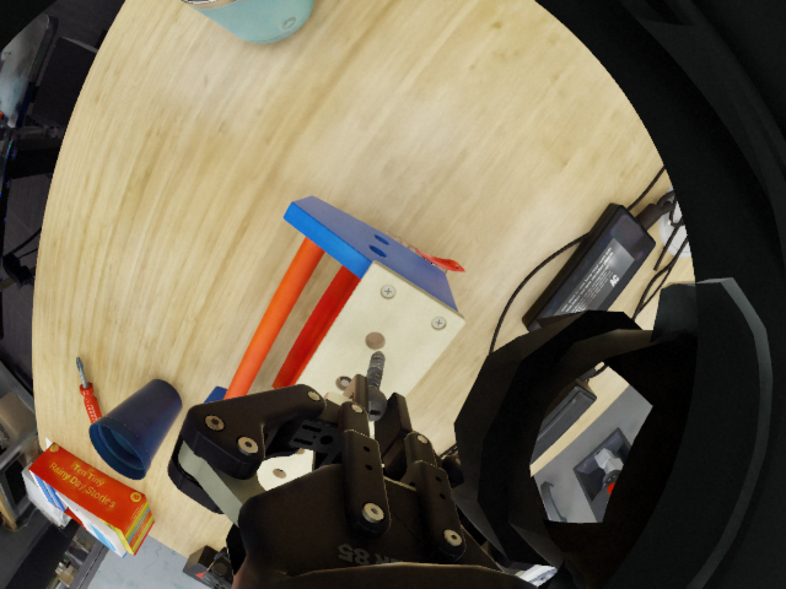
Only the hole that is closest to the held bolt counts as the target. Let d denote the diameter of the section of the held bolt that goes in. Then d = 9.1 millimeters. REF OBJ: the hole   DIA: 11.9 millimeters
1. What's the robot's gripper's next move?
Tilt the held bolt's rear end 2° right and 7° towards the camera, pivoting on its leading end. Shift the held bolt 4 mm left and 4 mm towards the camera. Then guide it straight in.
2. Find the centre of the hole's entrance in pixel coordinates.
(375, 341)
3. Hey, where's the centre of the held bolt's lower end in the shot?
(379, 354)
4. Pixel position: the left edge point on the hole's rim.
(365, 339)
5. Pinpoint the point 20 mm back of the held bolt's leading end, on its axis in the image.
(374, 374)
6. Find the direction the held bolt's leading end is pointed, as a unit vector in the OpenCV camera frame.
[0.10, -0.44, 0.89]
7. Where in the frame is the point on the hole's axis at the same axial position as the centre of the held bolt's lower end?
(373, 348)
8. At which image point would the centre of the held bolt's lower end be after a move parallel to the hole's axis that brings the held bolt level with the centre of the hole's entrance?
(380, 347)
